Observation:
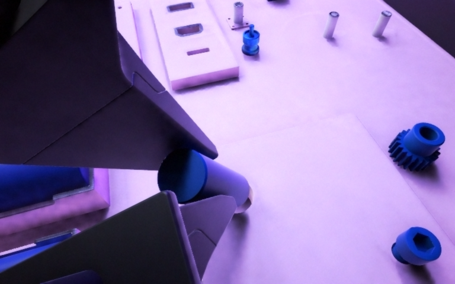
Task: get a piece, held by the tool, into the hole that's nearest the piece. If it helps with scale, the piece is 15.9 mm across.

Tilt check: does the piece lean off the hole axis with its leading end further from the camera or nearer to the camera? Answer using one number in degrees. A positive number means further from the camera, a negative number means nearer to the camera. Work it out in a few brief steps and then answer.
Leading end at (232, 189)
30 mm back along its center line: (207, 182)
If it were straight, that would be at (232, 153)
The difference has a component of 24.9 px nearer to the camera
At about 2.46 px/mm, that's 24.9 / 2.46 = 10.1 mm
Its rear end leans asin(10.1 / 30) = 20° that way, so its leading end points further from the camera
=> 20
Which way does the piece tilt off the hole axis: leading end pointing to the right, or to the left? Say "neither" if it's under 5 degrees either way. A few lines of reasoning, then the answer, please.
Leading end at (232, 189)
30 mm back along its center line: (207, 182)
If it were straight, that would be at (232, 153)
The difference has a component of 24.6 px to the left
At about 2.83 px/mm, that's 24.6 / 2.83 = 8.7 mm
Its rear end leans asin(8.7 / 30) = 17° that way, so its leading end points to the right
=> Right
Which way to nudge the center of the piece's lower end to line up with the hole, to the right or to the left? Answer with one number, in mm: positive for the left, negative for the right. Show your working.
Leading end at (232, 189), hole at (235, 195)
Gap along the axis ≈ 8.8 mm
Pushed straight in, it lands at (232, 198)
Its miss has a component of 2.9 px to the left
Scale that way ≈ 2.1 px/mm
Offset = 2.9 / 2.1 = 1.4 mm
=> -1.4
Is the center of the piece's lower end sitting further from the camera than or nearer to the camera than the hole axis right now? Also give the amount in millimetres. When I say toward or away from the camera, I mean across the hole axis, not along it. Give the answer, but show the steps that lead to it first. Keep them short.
Leading end at (232, 189), hole at (235, 195)
Gap along the axis ≈ 8.8 mm
Pushed straight in, it lands at (232, 198)
Its miss has a component of 2.5 px nearer to the camera
Scale that way ≈ 1.96 px/mm
Offset = 2.5 / 1.96 = 1.3 mm
=> Nearer, 1.3 mm
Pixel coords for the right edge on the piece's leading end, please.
(249, 189)
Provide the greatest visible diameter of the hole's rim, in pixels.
36 px
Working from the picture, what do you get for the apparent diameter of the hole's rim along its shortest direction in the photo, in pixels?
33 px
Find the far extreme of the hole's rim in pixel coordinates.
(235, 179)
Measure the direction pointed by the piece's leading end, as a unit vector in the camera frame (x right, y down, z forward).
[0.31, 0.25, 0.92]
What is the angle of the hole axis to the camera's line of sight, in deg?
24 degrees
